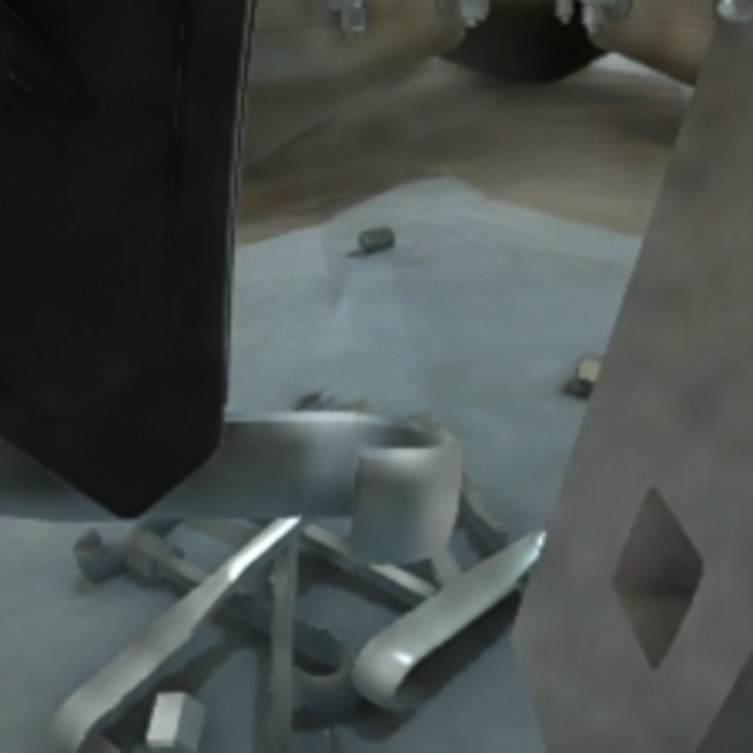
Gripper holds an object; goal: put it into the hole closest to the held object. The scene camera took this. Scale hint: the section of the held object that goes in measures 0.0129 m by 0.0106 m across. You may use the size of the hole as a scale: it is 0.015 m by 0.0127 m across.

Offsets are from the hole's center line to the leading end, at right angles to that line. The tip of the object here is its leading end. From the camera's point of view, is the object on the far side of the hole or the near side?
The far side

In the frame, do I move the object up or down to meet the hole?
down

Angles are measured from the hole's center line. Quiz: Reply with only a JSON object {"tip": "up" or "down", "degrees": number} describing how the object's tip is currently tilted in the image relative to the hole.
{"tip": "up", "degrees": 3.8}

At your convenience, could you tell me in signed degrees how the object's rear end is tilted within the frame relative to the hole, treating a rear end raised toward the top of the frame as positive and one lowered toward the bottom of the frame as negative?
-3.8°
